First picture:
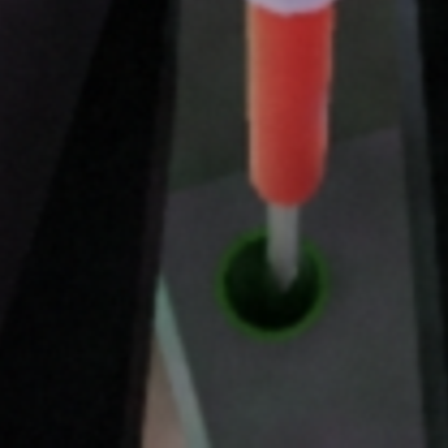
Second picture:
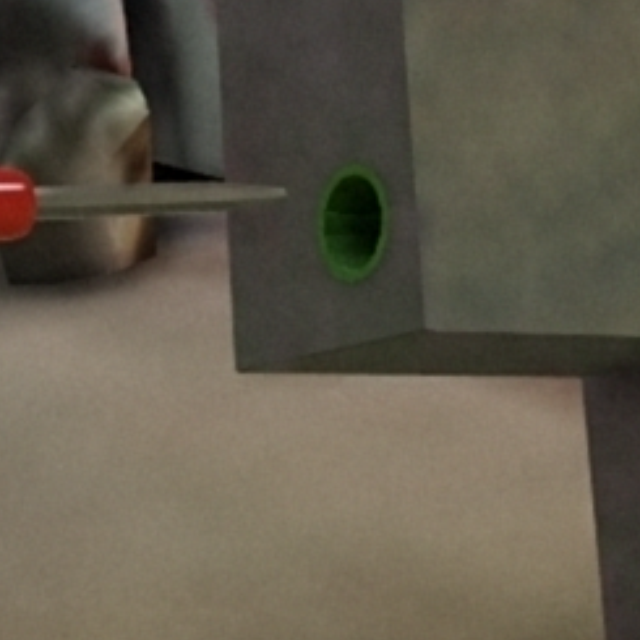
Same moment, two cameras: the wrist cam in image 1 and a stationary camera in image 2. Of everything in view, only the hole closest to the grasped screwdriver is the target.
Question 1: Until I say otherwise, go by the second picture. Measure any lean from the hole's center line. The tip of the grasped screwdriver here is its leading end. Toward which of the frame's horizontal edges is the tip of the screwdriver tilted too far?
Toward the top edge

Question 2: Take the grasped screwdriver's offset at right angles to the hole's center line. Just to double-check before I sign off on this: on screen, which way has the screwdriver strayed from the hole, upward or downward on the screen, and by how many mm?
Upward, 1.7 mm

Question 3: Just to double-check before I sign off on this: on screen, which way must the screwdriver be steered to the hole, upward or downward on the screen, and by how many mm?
Downward, 1.7 mm
